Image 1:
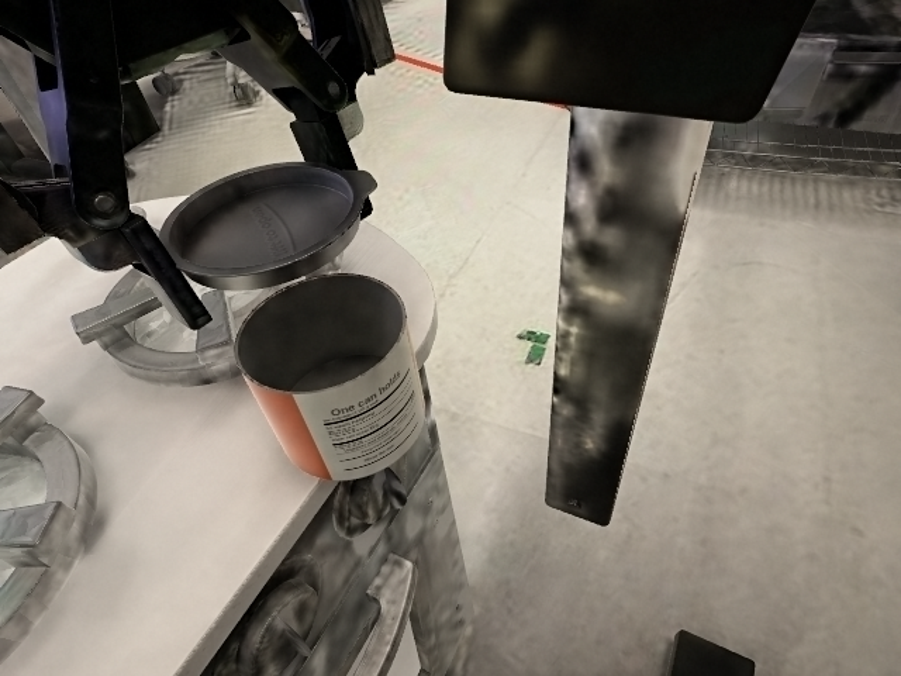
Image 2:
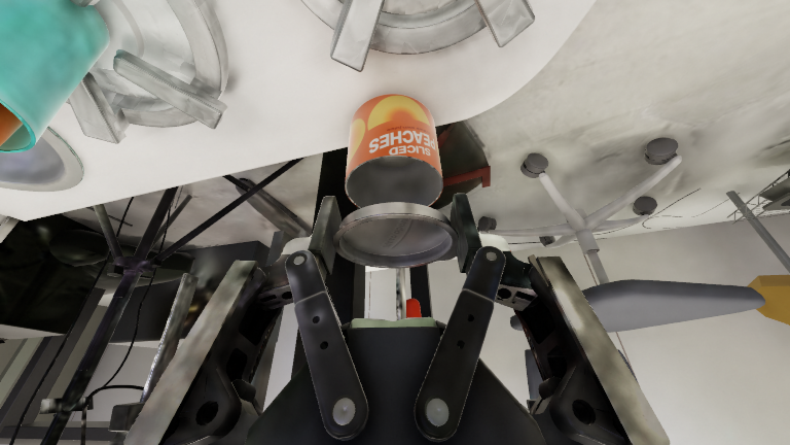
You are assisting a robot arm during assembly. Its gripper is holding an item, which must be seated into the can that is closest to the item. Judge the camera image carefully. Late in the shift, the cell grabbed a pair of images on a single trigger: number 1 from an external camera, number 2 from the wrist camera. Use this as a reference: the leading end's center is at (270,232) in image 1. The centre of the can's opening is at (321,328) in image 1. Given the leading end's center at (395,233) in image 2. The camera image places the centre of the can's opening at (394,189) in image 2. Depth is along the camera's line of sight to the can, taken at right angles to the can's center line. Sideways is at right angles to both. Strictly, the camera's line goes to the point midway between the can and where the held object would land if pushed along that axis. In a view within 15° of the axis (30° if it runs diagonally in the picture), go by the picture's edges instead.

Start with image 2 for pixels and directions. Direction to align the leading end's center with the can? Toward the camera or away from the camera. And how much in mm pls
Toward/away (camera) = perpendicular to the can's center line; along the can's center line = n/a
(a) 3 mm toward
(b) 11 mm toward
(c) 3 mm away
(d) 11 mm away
d
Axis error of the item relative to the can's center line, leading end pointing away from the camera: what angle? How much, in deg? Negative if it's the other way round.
-1
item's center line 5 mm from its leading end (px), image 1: (265,219)
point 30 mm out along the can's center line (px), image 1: (297,263)
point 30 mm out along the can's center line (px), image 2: (395,230)
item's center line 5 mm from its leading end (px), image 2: (395,241)
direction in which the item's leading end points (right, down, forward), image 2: [-0.02, -0.87, 0.50]
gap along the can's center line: 38 mm
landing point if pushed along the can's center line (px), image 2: (394,179)
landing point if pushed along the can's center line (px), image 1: (304,316)
